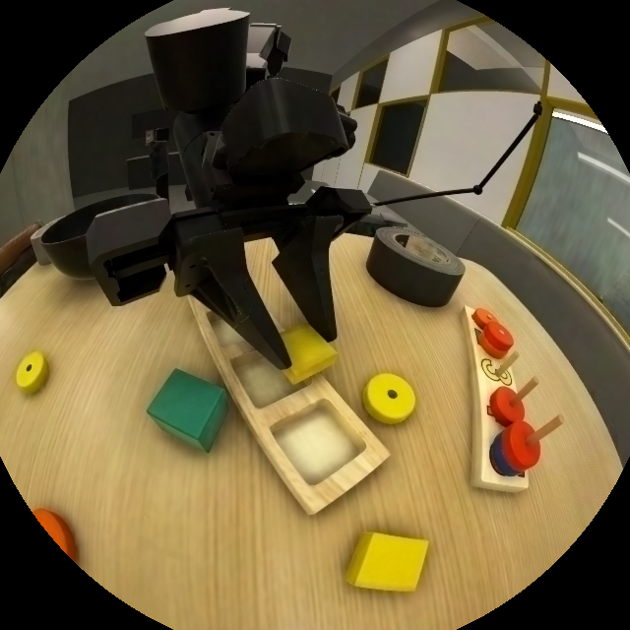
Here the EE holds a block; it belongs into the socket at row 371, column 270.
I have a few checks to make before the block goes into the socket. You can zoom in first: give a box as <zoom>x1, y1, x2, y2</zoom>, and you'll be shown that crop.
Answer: <zoom>190, 230, 430, 470</zoom>
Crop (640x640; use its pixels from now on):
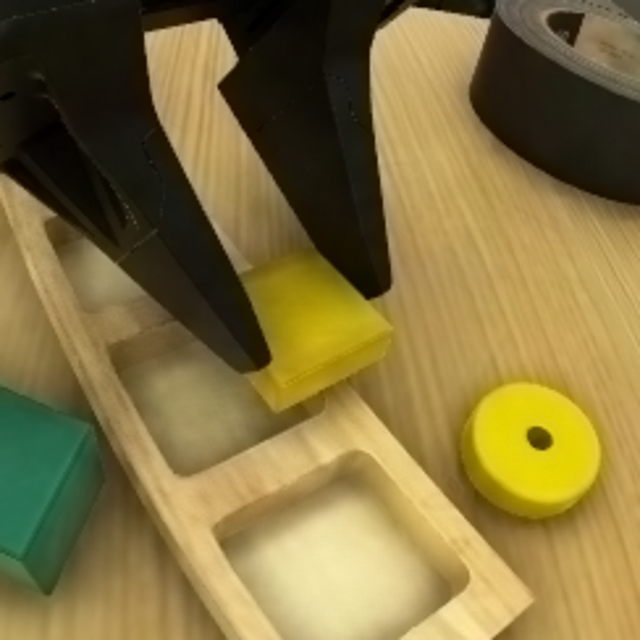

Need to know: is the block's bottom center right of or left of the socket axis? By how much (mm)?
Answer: right, 16.8 mm

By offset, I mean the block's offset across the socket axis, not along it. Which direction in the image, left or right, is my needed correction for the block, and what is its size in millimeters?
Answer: Left, 16.8 mm

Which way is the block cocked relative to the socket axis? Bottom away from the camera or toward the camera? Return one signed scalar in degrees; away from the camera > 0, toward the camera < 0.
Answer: -0.5

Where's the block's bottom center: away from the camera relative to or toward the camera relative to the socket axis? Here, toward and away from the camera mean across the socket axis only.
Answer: away

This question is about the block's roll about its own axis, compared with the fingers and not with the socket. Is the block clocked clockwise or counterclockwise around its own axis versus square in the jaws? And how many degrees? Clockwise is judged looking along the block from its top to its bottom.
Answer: clockwise, 6.2 degrees

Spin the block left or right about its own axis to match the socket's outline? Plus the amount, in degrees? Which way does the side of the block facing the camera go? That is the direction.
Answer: left, 1.9 degrees

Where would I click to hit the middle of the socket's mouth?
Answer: (214, 378)

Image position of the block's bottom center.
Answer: (292, 338)

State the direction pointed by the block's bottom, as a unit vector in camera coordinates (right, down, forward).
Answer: [-0.18, 0.76, 0.63]

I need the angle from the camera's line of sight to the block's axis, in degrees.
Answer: 40.4 degrees

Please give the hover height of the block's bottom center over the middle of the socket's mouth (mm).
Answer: 5.8 mm

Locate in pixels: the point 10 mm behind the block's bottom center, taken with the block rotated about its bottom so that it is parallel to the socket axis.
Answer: (298, 310)

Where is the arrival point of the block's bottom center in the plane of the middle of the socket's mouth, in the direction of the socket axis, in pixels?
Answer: (289, 353)
